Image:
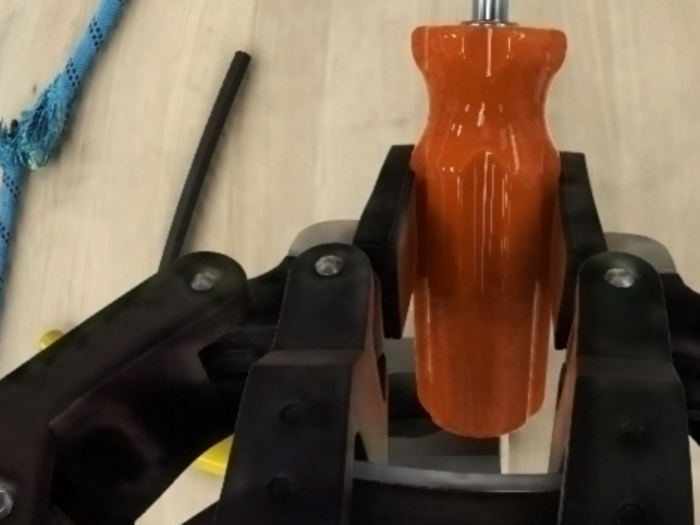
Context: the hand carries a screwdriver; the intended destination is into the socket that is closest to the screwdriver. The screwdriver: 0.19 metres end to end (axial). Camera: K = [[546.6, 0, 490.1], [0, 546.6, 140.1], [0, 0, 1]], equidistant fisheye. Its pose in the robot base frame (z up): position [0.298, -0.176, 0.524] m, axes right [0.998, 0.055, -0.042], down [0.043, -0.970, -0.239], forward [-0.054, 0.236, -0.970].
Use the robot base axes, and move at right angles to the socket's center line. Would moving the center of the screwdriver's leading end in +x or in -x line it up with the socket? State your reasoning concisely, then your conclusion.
Move right ≈ -18.1 mm, along [0.98, 0.16, -0.15]
Move away from the camera ≈ 13.5 mm, along [-0.20, 0.38, -0.90]
x: -18.1 × 0.98 + 13.5 × -0.2 = -20.4 mm
Final answer: -x
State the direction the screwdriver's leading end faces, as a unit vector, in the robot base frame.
[0.01, -0.91, -0.41]
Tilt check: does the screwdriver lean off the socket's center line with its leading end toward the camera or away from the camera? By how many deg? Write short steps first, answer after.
Leading end at (480,406)
50 mm back along its center line: (485,207)
If it were straight, that would be at (466,205)
The difference has a component of 2.3 px toward the camera
At about 1.48 px/mm, that's 2.3 / 1.48 = 1.6 mm
Its rear end leans asin(1.6 / 50) = 2° that way, so its leading end points away from the camera
Final answer: Away, 2°
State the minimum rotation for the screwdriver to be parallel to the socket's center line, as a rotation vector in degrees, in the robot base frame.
[-1, -2, 4]
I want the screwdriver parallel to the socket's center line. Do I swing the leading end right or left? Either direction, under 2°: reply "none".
Right
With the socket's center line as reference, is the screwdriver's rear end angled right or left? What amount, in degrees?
Right, 4°
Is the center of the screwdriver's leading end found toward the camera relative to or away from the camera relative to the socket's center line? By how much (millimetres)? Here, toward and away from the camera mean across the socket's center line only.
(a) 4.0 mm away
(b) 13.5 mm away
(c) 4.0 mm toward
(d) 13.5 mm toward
d
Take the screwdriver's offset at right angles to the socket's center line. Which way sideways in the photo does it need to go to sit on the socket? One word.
left
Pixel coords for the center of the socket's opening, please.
(407,402)
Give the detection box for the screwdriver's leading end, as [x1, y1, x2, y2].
[424, 375, 537, 441]
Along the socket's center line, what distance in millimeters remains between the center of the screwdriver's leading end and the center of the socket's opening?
6.6 mm
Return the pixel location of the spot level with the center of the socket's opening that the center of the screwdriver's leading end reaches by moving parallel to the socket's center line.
(482,426)
